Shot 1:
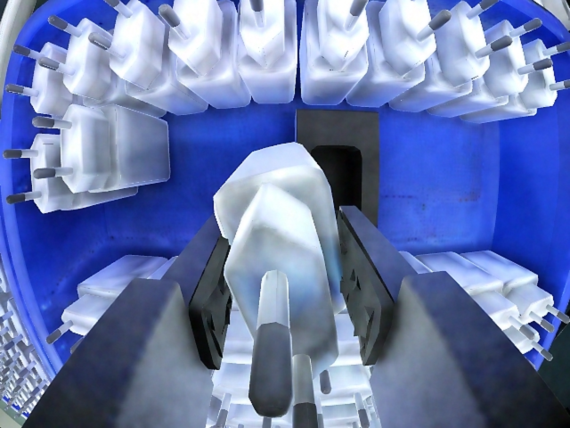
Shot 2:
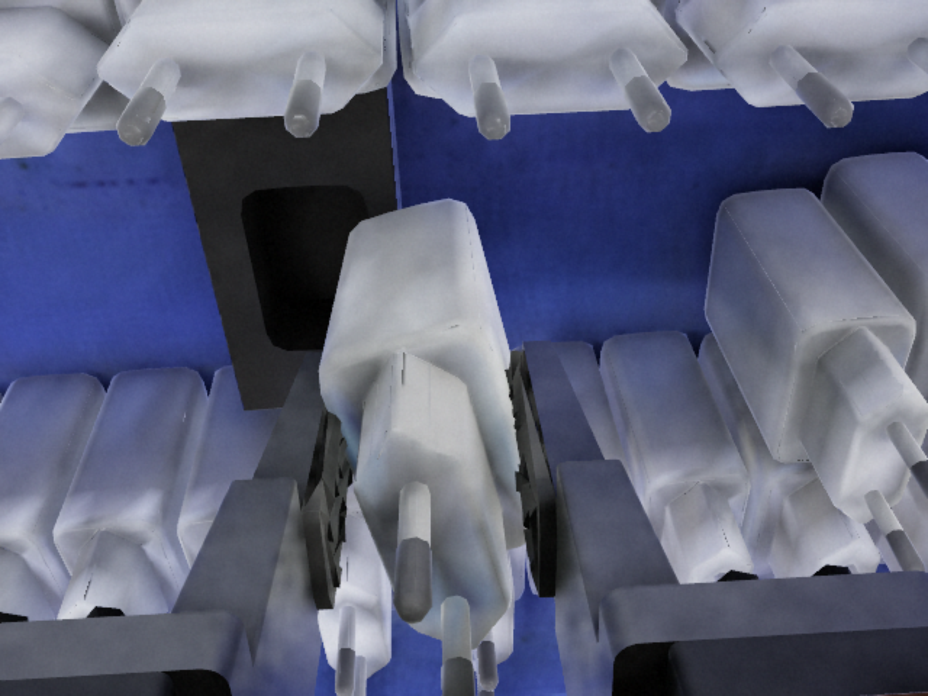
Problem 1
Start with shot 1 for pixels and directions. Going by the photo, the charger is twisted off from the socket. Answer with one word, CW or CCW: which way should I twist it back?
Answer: CW
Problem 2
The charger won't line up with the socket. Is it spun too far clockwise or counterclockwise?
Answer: It's spun 12.2° too far counterclockwise.
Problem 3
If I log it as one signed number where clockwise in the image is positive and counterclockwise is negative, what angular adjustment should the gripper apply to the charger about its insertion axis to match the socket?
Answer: 12.2°
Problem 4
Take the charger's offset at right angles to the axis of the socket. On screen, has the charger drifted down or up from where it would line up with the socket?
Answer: Down
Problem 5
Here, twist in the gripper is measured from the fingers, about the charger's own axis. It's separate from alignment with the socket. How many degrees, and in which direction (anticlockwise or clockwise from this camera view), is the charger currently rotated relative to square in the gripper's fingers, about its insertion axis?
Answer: 12.2°, anticlockwise
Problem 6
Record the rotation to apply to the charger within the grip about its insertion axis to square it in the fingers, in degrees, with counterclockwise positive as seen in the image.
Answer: -12.2°
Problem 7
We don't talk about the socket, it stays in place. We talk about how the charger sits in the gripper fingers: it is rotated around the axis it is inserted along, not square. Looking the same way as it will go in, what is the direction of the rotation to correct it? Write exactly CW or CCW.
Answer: CW
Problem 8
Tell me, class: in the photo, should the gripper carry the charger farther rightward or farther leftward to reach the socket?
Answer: It should carry it farther rightward.
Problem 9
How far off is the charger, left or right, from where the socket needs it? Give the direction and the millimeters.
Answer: 24.1 mm left
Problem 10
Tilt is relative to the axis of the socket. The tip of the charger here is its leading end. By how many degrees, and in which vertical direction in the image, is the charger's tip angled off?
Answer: 10.3° up
